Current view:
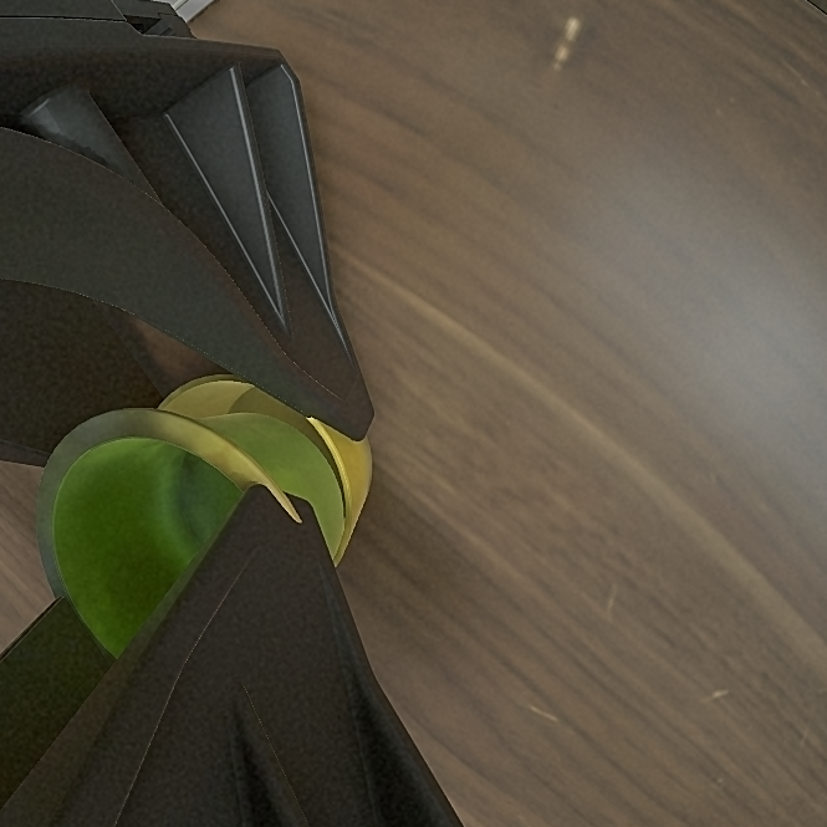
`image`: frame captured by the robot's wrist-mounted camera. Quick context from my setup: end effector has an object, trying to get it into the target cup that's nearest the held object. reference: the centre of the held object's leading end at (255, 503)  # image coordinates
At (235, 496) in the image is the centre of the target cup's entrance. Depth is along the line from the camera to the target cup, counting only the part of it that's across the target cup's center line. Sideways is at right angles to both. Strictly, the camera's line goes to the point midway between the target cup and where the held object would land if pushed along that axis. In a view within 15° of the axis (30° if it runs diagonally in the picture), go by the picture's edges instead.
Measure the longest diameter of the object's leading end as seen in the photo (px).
188 px

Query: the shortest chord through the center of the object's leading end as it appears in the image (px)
155 px

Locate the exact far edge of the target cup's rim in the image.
(166, 544)

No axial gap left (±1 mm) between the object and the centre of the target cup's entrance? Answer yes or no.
Yes

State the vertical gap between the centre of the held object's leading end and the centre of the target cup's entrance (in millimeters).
1 mm

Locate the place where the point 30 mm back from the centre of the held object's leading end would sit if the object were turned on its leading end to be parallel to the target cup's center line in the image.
(173, 562)

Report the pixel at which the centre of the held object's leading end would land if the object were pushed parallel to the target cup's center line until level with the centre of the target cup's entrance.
(257, 502)

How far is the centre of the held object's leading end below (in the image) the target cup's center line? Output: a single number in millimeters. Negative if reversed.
+4

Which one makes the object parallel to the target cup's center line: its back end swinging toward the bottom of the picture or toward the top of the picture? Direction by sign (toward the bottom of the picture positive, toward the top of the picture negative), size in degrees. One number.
-1

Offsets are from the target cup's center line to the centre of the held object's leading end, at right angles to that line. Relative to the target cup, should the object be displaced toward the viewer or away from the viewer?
Away from the viewer

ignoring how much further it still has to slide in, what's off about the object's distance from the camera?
it's too close

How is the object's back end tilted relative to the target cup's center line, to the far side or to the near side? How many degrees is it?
0 degrees
